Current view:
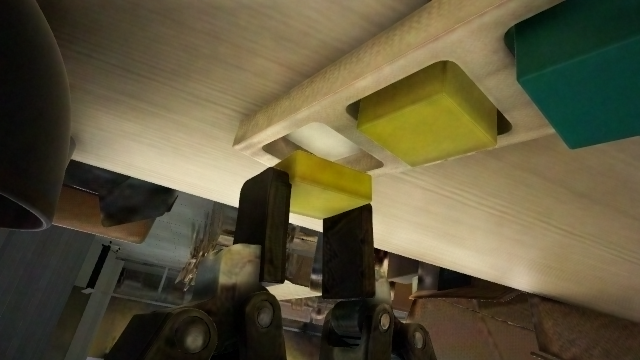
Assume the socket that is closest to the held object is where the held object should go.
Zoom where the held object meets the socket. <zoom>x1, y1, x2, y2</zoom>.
<zoom>200, 0, 420, 220</zoom>
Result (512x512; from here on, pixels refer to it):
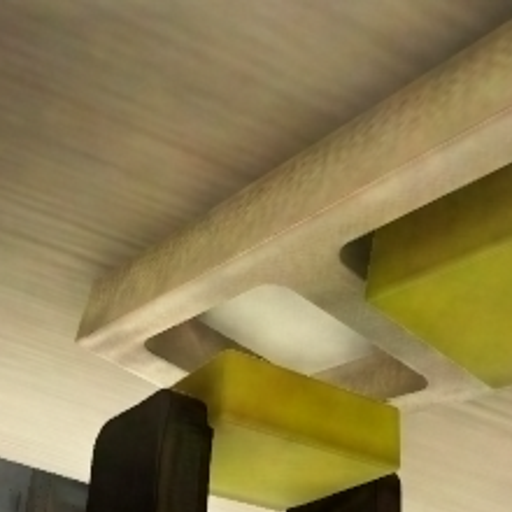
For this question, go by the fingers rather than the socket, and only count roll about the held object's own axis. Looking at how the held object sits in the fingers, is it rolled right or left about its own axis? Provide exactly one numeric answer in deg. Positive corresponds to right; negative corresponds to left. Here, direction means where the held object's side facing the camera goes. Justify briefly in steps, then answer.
Across its leading end, its midline runs from x=171, y=381 to x=338, y=433
Square in the fingers, that would run from x=176, y=378 to x=332, y=436
So it's rolled about 5° left
=> -5
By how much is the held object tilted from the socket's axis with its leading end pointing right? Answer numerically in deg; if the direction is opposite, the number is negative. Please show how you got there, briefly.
Leading end at x=260, y=409
10 mm back along its center line: x=257, y=467
If it were straight, that would be at x=248, y=466
The difference has a component of 8.7 px right
At about 6.37 px/mm, that's 8.7 / 6.37 = 1.4 mm
Its rear end leans asin(1.4 / 10) = 8° that way, so its leading end points left
=> -8
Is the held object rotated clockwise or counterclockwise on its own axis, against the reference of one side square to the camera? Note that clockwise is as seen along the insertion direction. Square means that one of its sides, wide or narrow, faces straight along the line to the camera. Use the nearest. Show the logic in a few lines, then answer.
Across its leading end, its midline runs from x=171, y=381 to x=338, y=433
Square to the camera, that would run from x=159, y=403 to x=360, y=415
So it's rolled about 33° clockwise
=> Clockwise
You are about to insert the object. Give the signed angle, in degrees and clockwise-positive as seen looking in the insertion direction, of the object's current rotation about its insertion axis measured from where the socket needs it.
-6°
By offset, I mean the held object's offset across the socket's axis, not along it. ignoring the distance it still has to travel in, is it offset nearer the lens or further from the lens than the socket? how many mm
nearer the lens, 11.6 mm
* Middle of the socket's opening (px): x=283, y=365
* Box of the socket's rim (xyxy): [135, 278, 438, 426]
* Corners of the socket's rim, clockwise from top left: x=135, y=344, x=273, y=278, x=438, y=386, x=290, y=426
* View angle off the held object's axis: 67°
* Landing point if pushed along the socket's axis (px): x=276, y=331
